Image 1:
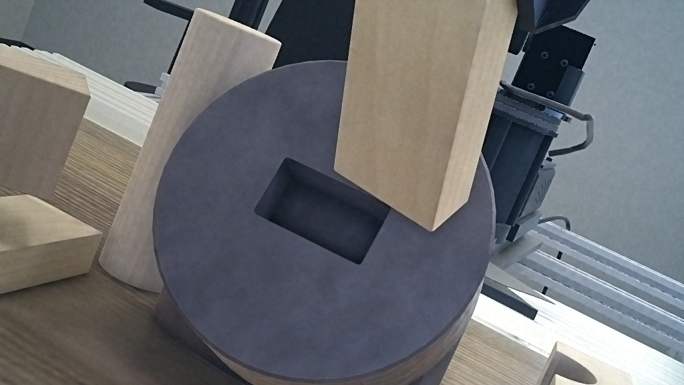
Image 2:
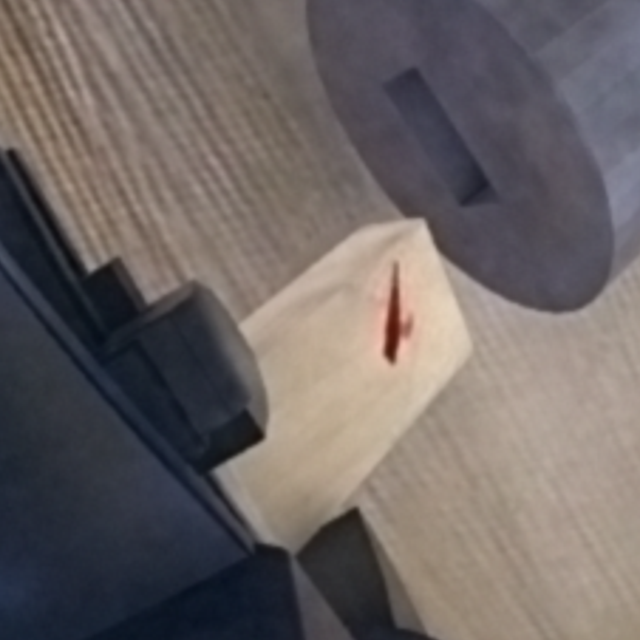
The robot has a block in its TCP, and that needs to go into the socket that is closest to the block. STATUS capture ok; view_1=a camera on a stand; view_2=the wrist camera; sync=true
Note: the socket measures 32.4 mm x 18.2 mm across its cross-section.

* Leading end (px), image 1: [399, 186]
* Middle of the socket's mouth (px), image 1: [322, 209]
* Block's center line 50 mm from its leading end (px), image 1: [437, 2]
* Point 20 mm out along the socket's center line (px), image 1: [314, 180]
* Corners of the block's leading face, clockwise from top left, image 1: [332, 171], [371, 143], [468, 201], [431, 234]
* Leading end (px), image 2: [420, 287]
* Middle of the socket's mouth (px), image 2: [439, 140]
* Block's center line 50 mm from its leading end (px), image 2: [256, 447]
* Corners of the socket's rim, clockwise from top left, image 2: [380, 83], [414, 65], [502, 202], [460, 207]
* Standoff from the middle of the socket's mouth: 23.6 mm
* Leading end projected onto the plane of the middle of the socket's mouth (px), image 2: [504, 217]
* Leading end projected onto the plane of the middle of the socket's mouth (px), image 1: [400, 220]
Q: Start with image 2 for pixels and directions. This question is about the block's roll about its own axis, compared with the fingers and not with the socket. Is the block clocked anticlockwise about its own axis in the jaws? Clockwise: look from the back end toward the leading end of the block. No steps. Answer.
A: No
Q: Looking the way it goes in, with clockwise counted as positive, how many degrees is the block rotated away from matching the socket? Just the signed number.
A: +12
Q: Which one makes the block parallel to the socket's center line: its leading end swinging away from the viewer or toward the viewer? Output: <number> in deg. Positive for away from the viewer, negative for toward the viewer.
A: -27
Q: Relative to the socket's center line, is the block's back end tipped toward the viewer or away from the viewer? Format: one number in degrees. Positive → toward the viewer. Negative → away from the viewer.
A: 27
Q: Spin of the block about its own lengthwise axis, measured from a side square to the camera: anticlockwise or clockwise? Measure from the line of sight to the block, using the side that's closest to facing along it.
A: Clockwise
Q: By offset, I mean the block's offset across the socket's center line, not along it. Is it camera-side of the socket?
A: Yes.
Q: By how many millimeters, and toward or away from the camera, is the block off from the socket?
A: 2.1 mm toward the camera.
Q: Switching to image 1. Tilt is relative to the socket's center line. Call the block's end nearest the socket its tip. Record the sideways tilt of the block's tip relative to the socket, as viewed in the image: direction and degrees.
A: Left, 12°
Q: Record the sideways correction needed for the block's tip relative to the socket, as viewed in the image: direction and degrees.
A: Right, 12°
